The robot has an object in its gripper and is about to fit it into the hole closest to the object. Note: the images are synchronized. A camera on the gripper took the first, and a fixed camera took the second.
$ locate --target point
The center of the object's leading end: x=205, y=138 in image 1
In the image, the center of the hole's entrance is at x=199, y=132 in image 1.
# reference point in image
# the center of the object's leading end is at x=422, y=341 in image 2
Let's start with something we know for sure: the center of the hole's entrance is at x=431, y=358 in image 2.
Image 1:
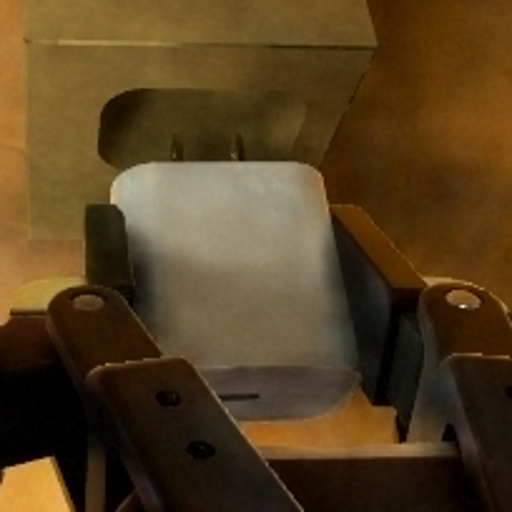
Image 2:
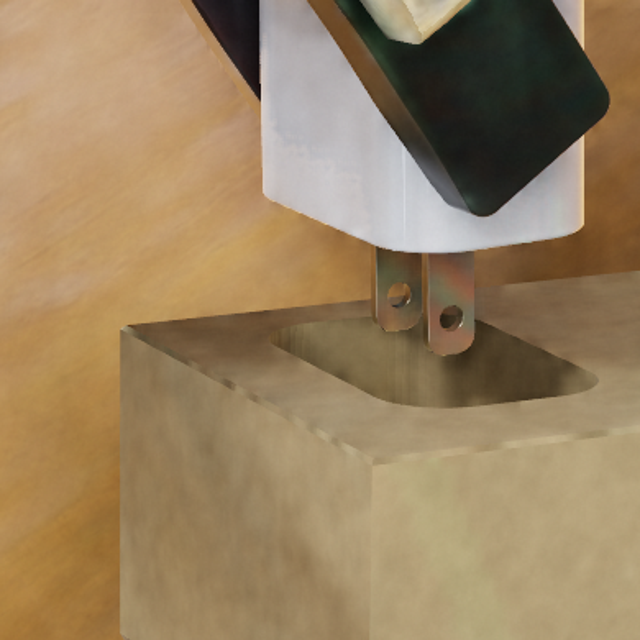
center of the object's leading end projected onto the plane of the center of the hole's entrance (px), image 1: x=204, y=131
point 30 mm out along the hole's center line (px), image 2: x=435, y=111
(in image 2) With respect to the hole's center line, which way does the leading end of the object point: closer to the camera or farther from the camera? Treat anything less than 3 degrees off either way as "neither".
neither
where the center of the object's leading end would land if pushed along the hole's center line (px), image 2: x=422, y=357
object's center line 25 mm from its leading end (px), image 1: x=217, y=238
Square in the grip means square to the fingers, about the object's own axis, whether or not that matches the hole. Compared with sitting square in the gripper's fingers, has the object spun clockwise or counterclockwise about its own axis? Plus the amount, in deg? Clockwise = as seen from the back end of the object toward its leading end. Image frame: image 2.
1 degree counterclockwise
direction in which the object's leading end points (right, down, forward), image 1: [-0.04, -0.84, 0.54]
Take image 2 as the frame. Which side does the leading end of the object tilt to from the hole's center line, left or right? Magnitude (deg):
1 degree right
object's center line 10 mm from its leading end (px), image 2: x=421, y=259
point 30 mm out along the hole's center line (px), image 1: x=213, y=255
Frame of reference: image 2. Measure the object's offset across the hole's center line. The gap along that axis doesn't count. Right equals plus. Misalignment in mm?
-1.1 mm
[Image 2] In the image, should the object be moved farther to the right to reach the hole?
Yes
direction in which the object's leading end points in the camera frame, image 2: [0.00, 0.96, 0.27]
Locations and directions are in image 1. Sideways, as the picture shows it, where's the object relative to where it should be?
Too far right
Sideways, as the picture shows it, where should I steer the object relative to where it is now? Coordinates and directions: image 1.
Further left
